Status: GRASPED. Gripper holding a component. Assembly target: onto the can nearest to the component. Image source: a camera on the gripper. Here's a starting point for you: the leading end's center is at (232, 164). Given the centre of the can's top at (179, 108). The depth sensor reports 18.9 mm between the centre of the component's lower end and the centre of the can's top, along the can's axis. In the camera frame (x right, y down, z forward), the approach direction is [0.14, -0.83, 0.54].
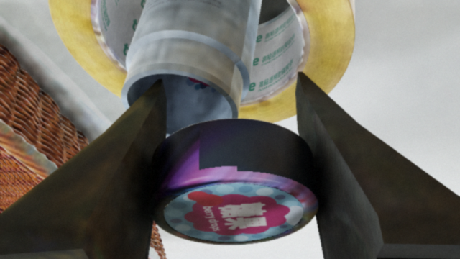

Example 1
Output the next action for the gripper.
Tilt the component's rear end 9° to the left and 3° further from the camera, pivoting on its leading end. Move the component 20 mm to the left and 4 mm further from the camera. Then push it straight on.
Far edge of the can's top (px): (176, 139)
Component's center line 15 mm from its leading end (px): (233, 209)
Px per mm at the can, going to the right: 3.0
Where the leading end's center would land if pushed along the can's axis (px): (240, 115)
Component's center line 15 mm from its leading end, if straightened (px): (225, 209)
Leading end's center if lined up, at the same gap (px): (167, 157)
